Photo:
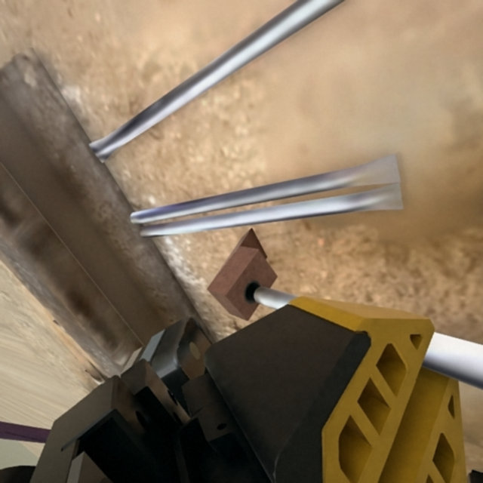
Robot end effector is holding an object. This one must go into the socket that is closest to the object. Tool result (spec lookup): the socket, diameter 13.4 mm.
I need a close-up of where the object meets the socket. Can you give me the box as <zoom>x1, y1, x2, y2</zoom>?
<zoom>230, 230, 330, 330</zoom>
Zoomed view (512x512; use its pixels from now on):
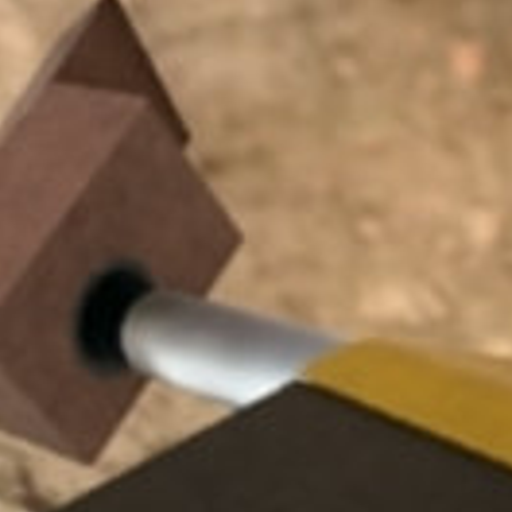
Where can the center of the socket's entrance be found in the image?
(116, 318)
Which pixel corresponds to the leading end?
(162, 333)
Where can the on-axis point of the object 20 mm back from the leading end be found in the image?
(233, 357)
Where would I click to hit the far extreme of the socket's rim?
(150, 328)
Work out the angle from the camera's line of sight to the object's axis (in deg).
26.1°
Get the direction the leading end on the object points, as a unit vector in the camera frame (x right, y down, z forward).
[-0.36, 0.01, 0.93]
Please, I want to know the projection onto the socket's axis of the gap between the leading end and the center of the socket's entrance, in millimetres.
11 mm
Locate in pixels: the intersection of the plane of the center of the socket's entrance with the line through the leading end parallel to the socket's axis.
(105, 316)
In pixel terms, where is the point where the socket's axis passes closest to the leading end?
(173, 335)
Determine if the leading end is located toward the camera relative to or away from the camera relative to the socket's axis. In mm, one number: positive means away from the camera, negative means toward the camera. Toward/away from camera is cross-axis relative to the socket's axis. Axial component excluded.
-2
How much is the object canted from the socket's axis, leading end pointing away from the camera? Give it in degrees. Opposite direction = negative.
21.2
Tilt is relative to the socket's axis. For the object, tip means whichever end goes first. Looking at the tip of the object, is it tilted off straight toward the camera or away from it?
Away
